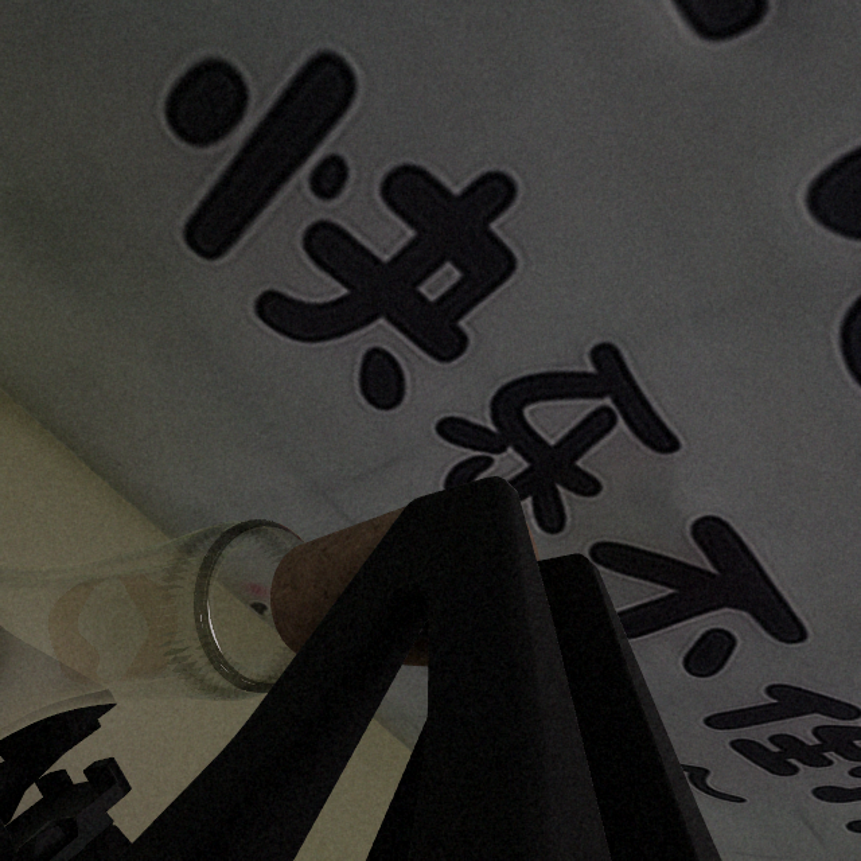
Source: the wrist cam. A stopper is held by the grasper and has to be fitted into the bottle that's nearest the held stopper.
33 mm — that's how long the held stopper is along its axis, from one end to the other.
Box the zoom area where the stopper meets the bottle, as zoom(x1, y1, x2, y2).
zoom(120, 480, 380, 740)
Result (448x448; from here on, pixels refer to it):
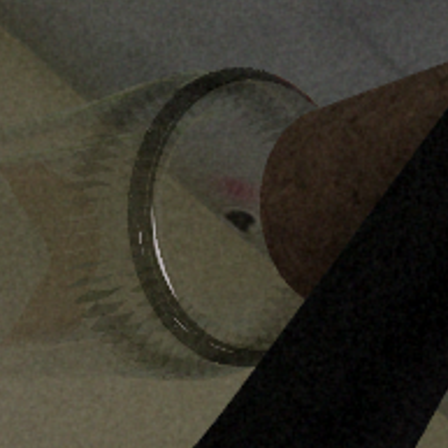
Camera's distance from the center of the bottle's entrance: 12.5 cm
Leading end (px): [329, 207]
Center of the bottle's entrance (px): [262, 210]
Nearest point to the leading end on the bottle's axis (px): [359, 194]
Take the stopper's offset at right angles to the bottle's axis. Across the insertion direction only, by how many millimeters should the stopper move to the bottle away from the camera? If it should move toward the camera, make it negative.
+3.7 mm
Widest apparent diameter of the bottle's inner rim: 236 px
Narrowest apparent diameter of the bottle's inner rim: 181 px
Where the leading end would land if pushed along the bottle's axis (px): [231, 222]
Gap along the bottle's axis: 13.1 mm
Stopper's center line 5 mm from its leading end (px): [370, 201]
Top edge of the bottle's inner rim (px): [249, 94]
